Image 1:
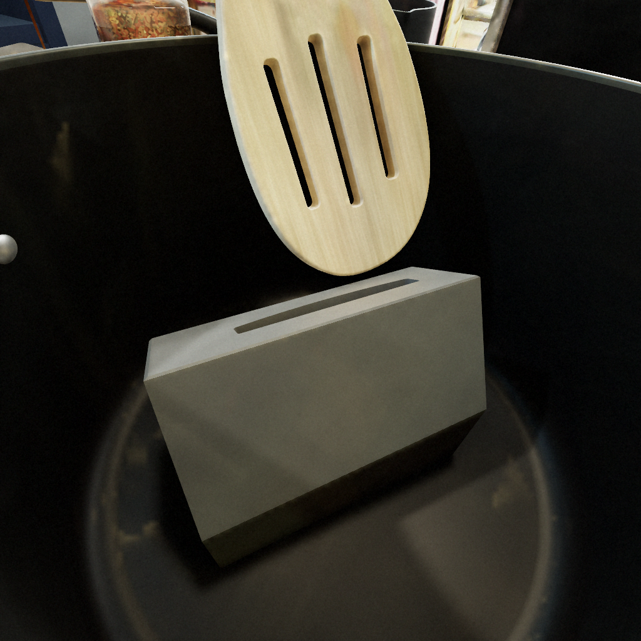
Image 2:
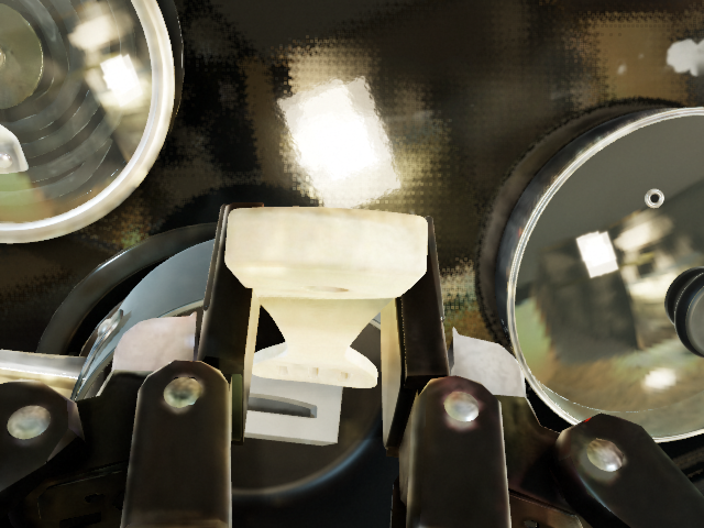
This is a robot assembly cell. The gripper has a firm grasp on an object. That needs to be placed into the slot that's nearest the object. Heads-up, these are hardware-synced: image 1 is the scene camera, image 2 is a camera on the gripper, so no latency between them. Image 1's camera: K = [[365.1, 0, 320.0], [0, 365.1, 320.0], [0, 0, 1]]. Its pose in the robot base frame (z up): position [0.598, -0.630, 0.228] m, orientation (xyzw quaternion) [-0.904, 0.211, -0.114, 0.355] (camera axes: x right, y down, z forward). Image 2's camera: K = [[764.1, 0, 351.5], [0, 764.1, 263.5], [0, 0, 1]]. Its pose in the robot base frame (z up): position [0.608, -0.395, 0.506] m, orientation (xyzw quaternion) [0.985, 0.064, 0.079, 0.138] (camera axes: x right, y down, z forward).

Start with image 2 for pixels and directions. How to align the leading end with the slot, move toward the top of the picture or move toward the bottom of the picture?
Down
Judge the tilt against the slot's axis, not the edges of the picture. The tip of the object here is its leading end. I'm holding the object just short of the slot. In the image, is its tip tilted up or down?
Up
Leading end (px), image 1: [369, 267]
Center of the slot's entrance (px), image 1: [330, 302]
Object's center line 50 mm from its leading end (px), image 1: [328, 101]
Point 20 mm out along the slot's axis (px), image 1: [317, 229]
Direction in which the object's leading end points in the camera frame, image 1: [0.28, 0.87, 0.40]
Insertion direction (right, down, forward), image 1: [0.18, 0.94, 0.30]
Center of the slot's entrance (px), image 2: [264, 403]
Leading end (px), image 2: [312, 377]
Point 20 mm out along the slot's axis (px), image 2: [268, 399]
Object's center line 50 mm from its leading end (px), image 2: [313, 369]
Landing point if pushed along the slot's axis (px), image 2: [311, 378]
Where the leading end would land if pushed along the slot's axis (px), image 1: [371, 277]
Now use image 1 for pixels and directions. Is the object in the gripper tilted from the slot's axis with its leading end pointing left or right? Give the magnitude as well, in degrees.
Right, 6°
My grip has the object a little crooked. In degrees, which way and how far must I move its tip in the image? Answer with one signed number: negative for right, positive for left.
6°
